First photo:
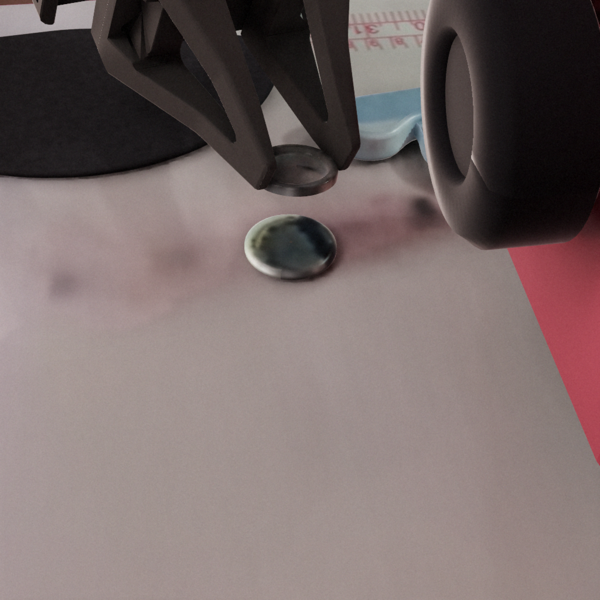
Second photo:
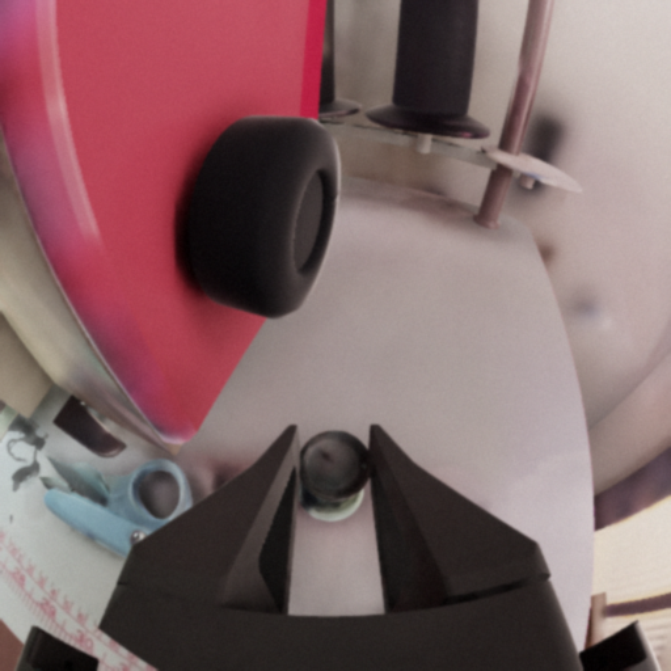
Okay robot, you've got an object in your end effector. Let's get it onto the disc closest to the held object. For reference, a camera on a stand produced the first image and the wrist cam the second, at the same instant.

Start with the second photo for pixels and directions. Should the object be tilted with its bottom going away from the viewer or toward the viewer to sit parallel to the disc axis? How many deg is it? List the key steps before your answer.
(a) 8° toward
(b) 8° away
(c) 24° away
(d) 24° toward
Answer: Bottom at (334, 466)
10 mm back along its center line: (334, 459)
If it were straight, that would be at (336, 456)
The difference has a component of 3.7 px toward the viewer
At about 2.68 px/mm, that's 3.7 / 2.68 = 1.4 mm
Its back end leans asin(1.4 / 10) = 8° that way, so its bottom points away from the viewer
Final answer: a
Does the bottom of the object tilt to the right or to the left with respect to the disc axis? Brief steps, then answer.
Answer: Bottom at (334, 466)
10 mm back along its center line: (334, 459)
If it were straight, that would be at (336, 456)
The difference has a component of 1.5 px to the left
At about 2.94 px/mm, that's 1.5 / 2.94 = 0.5 mm
Its back end leans asin(0.5 / 10) = 3° that way, so its bottom points to the right
Final answer: Right
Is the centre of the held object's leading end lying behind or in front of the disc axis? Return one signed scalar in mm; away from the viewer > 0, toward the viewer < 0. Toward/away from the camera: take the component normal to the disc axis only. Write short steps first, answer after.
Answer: The second photo: bottom at (334, 466), disc at (330, 488)
The first photo: bottom at (294, 173), disc at (290, 241)
Let g be the gap along the axis, d the offset away from the second photo's camera, and s the offset to the right in the second photo
s ≈ 0.0 mm
In the second photo it looks 8.5 mm out along the axis: 0.28 g + 0.96 d = 8.5
In the first photo it looks 21.0 mm out along the axis: 0.74 g - 0.64 d - 0.22 s = 21.0
Solving: g = 28.8 mm, d = 0.5 mm
Final answer: 0.5
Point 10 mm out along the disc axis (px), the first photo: (291, 218)
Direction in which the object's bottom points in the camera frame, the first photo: [-0.04, 0.80, 0.59]
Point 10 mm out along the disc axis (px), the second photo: (331, 481)
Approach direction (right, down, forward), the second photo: [-0.06, 0.68, 0.73]
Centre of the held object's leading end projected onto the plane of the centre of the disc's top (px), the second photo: (330, 487)
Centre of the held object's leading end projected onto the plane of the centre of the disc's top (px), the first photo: (291, 242)
